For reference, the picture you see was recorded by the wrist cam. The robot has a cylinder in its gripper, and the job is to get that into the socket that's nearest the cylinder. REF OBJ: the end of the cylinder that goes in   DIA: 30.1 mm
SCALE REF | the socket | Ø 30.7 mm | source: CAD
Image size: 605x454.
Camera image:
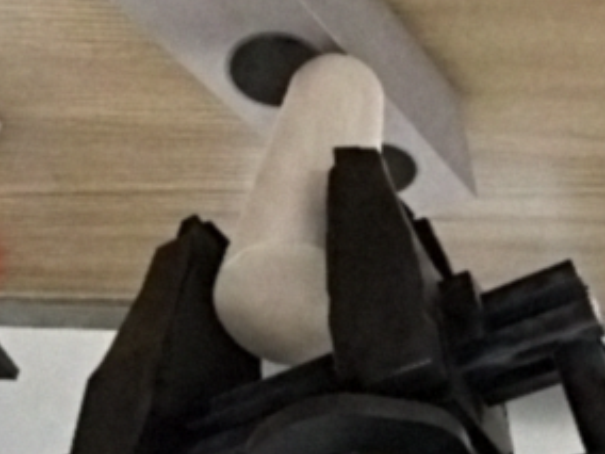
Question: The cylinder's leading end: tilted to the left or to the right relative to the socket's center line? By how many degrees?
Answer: Right, 6°
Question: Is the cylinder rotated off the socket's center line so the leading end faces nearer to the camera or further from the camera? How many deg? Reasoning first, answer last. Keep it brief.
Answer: If it were straight, the cylinder would be seen about 44° from end-on
It's seen about 26° from end-on
Its tail end leans 44 - 26 = 18° nearer to the camera, so its leading end points further from the camera
So: Further, 18°
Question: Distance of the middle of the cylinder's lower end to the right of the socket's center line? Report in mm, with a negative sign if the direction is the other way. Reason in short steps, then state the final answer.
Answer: Leading end at (335, 97), socket at (276, 72)
Gap along the axis ≈ 8.7 mm
Pushed straight in, it lands at (336, 78)
Its miss has a component of 59.8 px to the right
Scale that way ≈ 3.1 px/mm
Offset = 59.8 / 3.1 = 19.3 mm
So: 19.3
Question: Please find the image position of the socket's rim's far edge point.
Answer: (275, 106)
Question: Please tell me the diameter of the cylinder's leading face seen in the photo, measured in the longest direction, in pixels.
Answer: 95 px
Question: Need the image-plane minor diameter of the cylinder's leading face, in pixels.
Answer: 85 px
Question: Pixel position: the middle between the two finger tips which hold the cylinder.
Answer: (293, 221)
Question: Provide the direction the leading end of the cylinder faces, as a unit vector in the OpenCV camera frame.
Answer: [0.12, -0.38, 0.92]
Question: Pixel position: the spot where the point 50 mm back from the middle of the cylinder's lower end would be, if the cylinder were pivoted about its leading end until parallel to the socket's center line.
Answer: (331, 235)
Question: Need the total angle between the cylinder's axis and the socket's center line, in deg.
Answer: 20°
